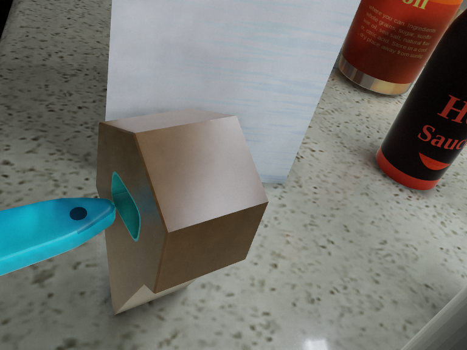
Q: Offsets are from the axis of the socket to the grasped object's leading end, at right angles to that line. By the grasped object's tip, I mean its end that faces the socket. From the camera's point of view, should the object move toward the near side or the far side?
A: Toward the near side.
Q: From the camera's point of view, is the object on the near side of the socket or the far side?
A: The far side.
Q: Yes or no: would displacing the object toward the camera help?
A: Yes
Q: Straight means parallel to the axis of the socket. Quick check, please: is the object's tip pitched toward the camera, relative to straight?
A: Yes
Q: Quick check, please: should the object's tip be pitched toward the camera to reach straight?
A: No
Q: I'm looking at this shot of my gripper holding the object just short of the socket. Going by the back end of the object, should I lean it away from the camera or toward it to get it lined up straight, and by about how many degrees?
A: Toward the camera, 2°
